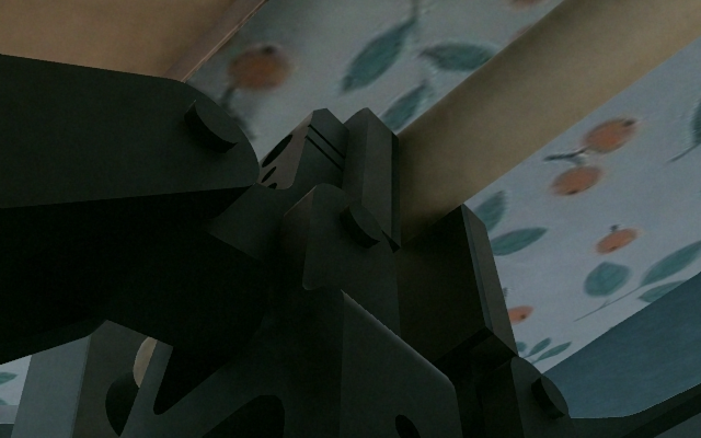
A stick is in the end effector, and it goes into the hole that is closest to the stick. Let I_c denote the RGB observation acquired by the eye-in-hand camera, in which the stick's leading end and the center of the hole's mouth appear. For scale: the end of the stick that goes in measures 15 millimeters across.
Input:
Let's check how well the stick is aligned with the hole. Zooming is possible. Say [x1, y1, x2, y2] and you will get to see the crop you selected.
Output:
[0, 198, 240, 438]
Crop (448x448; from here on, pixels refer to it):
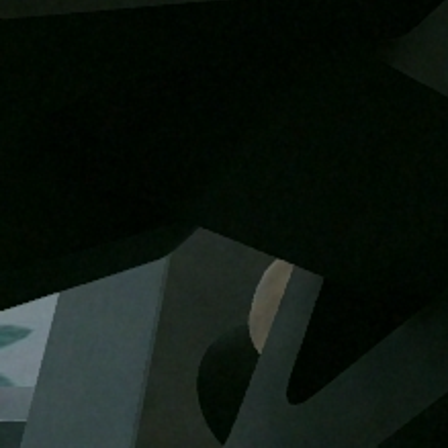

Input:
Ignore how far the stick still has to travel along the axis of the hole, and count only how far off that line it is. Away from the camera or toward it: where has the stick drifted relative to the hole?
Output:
Toward it

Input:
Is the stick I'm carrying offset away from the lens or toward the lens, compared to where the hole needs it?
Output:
It's offset toward the lens.

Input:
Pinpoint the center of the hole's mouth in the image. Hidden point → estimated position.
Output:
(268, 396)

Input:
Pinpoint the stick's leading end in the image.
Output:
(287, 331)

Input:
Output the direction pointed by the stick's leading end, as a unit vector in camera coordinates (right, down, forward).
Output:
[-0.70, 0.54, 0.47]

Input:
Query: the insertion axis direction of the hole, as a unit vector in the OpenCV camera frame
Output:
[-0.69, 0.55, 0.47]

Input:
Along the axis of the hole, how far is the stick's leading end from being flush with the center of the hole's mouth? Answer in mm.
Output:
13 mm

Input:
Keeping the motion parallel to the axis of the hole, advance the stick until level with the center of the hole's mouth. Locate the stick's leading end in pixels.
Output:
(227, 379)
